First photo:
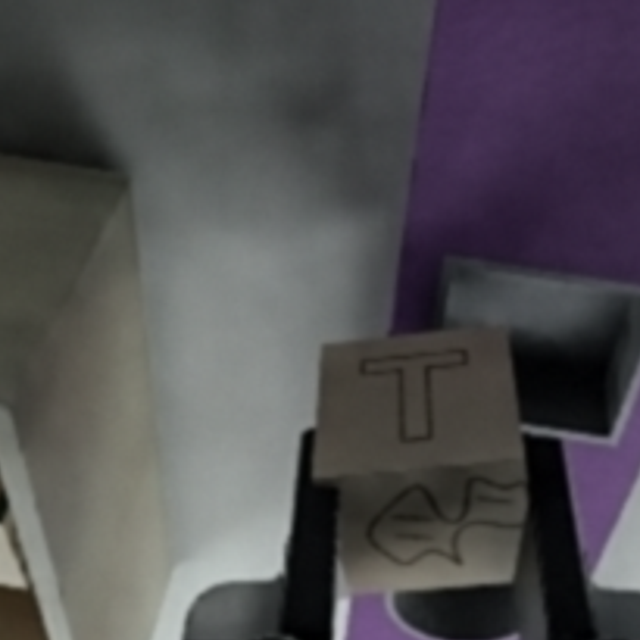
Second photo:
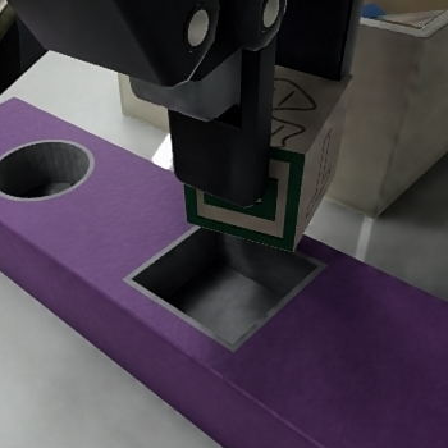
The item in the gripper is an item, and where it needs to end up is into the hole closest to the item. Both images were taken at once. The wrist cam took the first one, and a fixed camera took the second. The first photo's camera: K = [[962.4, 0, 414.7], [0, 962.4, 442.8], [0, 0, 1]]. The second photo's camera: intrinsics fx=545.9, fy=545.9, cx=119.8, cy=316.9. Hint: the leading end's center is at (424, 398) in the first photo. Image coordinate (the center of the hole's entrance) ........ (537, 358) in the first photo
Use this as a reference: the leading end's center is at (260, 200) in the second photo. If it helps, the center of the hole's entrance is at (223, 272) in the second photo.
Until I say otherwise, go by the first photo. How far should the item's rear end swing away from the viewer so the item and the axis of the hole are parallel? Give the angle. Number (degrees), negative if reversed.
0.5

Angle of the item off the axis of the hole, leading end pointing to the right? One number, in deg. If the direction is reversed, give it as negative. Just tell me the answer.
-5.6

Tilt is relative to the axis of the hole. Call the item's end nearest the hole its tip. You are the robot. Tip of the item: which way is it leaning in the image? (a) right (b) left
b

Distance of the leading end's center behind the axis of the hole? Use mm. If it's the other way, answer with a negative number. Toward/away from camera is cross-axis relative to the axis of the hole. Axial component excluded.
0.7

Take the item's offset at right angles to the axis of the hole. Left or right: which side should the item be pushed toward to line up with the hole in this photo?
right

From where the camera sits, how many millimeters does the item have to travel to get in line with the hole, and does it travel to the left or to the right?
19.1 mm, to the right

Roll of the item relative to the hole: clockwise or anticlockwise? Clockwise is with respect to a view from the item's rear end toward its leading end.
Anticlockwise

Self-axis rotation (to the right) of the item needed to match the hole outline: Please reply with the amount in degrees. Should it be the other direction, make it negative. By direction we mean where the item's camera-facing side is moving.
14.8
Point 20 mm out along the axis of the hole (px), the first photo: (537, 440)
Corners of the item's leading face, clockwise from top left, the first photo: (321, 342), (507, 322), (517, 447), (352, 463)
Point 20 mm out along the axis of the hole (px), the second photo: (226, 211)
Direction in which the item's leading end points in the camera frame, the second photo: [0.16, 0.60, 0.79]
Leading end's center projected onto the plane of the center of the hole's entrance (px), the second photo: (257, 232)
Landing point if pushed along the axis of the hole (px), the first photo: (429, 355)

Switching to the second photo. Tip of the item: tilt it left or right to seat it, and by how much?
Left by 2.2°

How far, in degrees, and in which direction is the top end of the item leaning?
2.2° to the left
